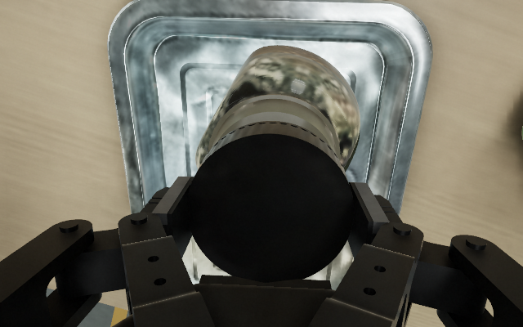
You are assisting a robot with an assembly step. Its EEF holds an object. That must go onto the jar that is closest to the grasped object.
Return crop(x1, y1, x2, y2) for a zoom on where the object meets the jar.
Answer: crop(150, 70, 390, 310)
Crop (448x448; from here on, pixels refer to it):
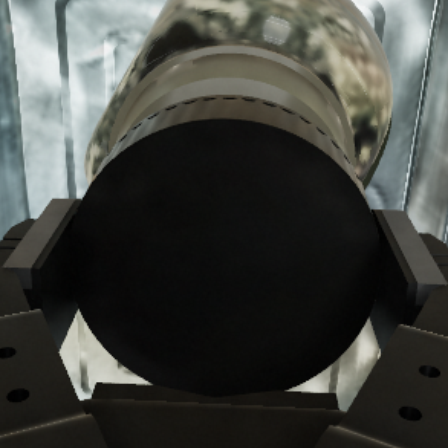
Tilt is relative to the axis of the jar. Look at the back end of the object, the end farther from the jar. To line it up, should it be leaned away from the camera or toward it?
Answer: Away
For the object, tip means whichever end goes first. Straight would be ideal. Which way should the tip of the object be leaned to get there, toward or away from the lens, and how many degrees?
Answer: Toward the lens, 6°
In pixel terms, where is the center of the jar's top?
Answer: (228, 190)
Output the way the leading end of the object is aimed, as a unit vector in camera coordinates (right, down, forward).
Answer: [0.05, -0.33, 0.94]
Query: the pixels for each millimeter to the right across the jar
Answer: 4.3
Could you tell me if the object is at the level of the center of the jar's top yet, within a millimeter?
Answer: no
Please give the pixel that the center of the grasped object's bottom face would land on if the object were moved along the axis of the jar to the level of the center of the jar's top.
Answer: (227, 211)
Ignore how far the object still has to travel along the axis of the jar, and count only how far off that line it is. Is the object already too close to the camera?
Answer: No
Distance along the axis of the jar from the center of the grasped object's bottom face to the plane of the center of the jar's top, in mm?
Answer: 10 mm
